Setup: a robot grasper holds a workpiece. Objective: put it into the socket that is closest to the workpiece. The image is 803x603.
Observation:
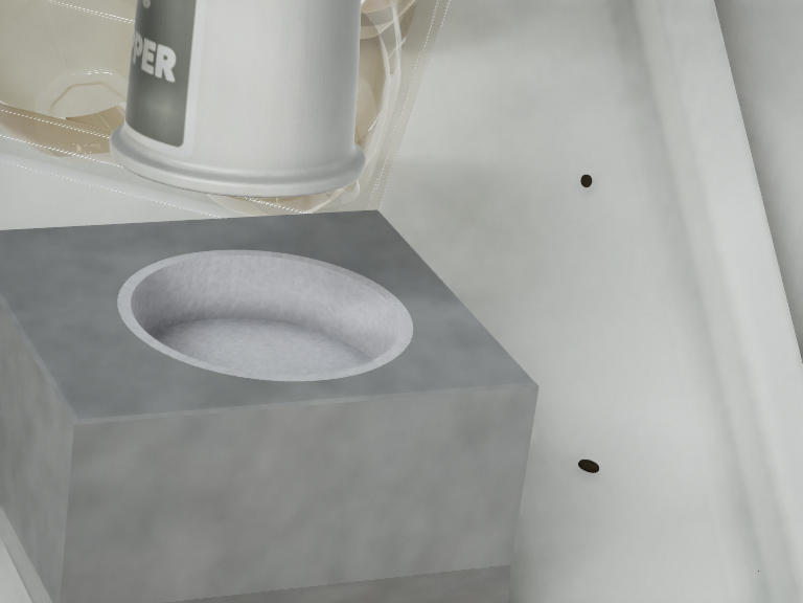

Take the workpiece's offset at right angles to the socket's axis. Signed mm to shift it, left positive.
-8 mm
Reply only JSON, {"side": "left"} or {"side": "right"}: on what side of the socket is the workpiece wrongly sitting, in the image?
{"side": "left"}
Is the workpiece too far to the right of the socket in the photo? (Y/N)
N
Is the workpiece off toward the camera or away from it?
toward
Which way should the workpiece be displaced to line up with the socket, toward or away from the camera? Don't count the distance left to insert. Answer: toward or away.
away
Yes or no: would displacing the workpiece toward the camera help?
No
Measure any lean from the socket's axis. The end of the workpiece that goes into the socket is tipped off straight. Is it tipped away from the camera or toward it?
toward
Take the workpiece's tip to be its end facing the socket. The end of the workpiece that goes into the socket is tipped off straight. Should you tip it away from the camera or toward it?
away
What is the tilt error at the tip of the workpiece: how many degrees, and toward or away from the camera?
6° toward the camera
